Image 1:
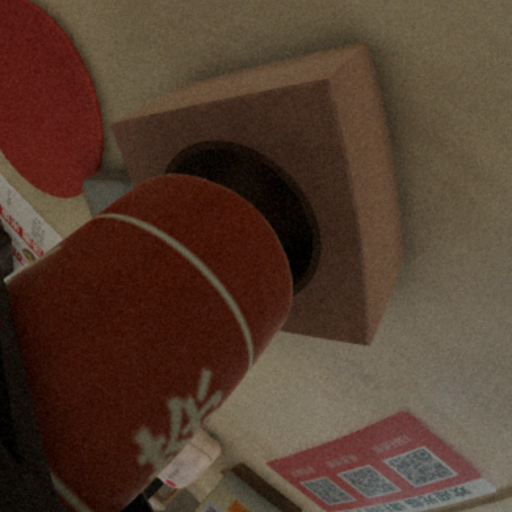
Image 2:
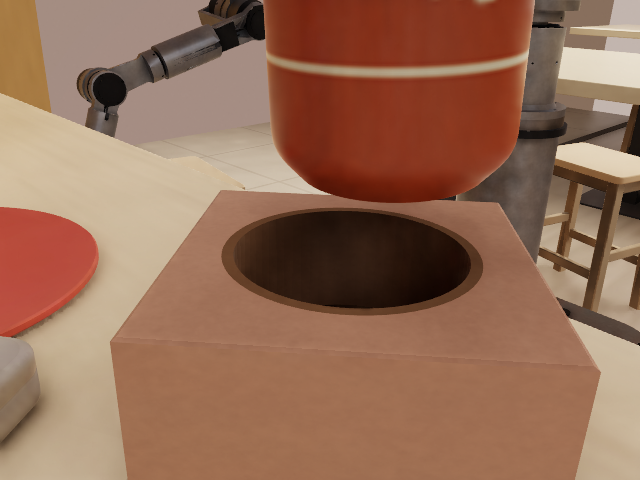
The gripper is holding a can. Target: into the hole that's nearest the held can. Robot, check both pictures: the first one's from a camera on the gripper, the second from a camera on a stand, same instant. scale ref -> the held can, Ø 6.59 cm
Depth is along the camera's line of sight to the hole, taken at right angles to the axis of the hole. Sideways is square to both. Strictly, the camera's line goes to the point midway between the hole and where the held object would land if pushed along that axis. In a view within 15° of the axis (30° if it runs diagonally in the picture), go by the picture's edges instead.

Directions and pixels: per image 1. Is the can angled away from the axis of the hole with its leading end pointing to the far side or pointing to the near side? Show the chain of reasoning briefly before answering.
If it were straight, the can would be seen about 49° from end-on
It's seen about 53° from end-on
Its rear end leans 53 - 49 = 4° to the far side, so its leading end points to the near side
Answer: Near side

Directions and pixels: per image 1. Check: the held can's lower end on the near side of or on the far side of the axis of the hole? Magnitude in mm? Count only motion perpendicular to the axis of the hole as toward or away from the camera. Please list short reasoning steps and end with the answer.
Image 1: leading end at (218, 245), hole at (234, 228)
Image 2: leading end at (390, 169), hole at (351, 251)
Let g be the gap along the axis, d the offset away from image 1's camera, and s the offset downward in image 1
s ≈ 0.6 mm
In image 1 it looks 7.8 mm out along the axis: 0.72 g + 0.69 d = 7.8
In image 2 it looks 23.5 mm out along the axis: 0.92 g - 0.25 d - 0.32 s = 23.5
Solving: g = 22.5 mm, d = -12.1 mm
Answer: Near side, 12.1 mm

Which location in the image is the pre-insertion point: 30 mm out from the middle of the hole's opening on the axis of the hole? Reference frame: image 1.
(189, 272)

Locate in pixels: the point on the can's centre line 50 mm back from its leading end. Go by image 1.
(115, 347)

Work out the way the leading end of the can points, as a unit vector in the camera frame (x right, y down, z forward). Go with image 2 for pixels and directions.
[0.02, 0.90, 0.43]

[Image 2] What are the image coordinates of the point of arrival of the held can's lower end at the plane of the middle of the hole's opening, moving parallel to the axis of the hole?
(385, 243)

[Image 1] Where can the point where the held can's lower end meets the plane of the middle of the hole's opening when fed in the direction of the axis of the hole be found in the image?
(250, 212)

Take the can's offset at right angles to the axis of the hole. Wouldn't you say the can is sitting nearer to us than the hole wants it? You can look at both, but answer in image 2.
No

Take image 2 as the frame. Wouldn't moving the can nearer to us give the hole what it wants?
Yes
